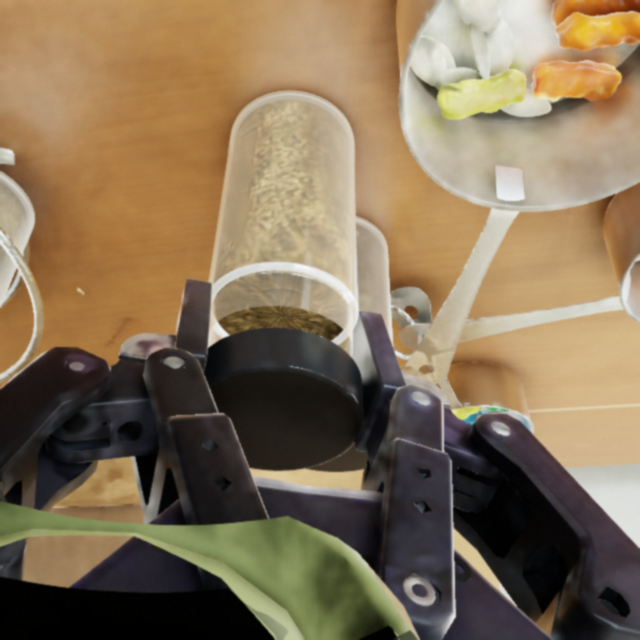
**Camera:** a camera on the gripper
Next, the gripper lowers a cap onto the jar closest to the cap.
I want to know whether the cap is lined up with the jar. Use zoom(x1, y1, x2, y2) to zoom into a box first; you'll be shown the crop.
zoom(110, 200, 400, 490)
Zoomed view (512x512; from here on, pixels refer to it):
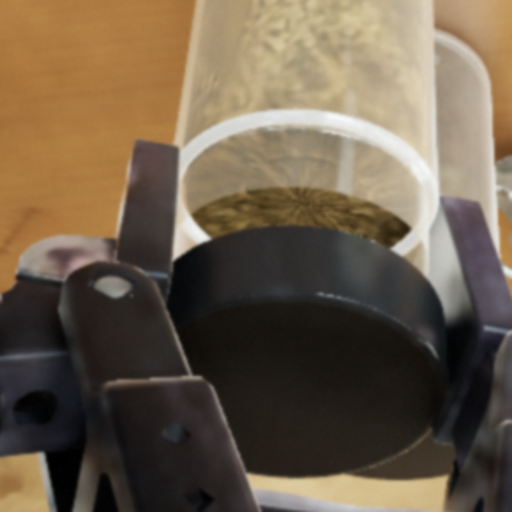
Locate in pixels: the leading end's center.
[295, 327]
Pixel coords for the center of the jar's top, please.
[302, 210]
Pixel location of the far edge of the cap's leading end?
[290, 413]
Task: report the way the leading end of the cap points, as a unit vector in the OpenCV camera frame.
[0.00, -0.71, 0.70]
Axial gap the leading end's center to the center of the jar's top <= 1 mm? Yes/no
No
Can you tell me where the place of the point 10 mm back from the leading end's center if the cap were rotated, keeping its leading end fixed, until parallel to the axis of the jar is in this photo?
[291, 387]
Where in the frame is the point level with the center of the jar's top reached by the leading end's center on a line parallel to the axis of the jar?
[302, 217]
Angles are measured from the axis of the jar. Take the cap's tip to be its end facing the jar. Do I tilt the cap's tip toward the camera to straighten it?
Yes.
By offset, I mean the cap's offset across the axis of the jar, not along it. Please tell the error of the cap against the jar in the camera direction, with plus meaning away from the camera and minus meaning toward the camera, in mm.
+2.0 mm
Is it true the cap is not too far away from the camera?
No
